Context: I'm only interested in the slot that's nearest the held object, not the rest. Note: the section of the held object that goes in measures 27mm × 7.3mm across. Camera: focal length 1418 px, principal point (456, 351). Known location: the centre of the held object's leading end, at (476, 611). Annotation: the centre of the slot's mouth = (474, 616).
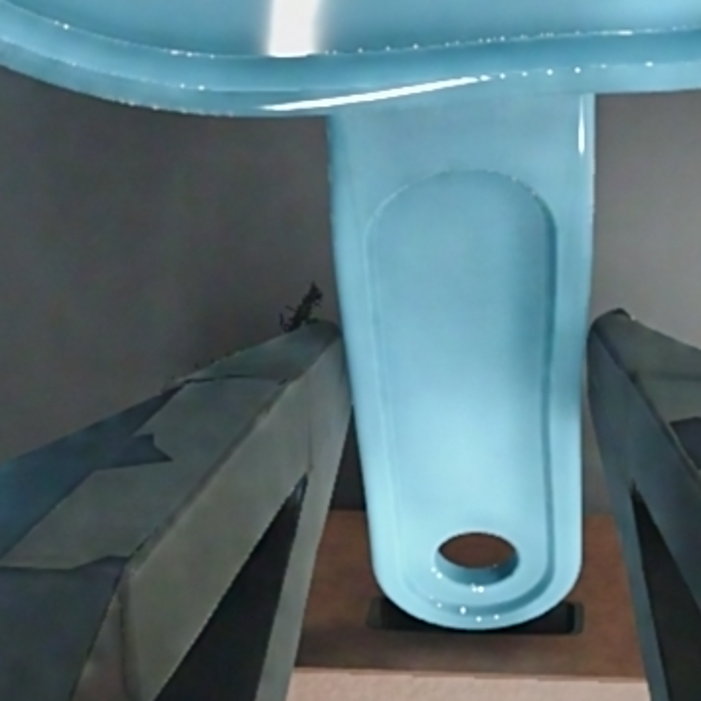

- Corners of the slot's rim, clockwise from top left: (380, 596), (575, 602), (574, 636), (372, 630)
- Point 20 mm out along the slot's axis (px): (471, 491)
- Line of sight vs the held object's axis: 35°
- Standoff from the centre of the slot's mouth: 4 mm
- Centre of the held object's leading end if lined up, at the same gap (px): (474, 595)
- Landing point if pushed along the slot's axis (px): (476, 633)
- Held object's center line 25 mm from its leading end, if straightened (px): (471, 449)
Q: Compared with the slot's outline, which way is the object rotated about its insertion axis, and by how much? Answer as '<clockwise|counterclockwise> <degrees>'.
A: counterclockwise 4
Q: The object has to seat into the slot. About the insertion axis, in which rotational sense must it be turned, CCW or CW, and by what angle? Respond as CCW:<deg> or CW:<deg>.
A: CW:4
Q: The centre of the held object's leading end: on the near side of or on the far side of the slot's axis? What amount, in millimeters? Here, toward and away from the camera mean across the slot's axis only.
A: 4 mm to the near side
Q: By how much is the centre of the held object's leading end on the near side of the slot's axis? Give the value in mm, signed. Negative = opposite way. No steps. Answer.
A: +4
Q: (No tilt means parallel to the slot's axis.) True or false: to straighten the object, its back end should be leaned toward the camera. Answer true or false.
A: false
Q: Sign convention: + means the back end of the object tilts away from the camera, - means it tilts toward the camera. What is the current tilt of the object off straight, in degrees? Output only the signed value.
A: -20
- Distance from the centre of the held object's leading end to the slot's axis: 4 mm
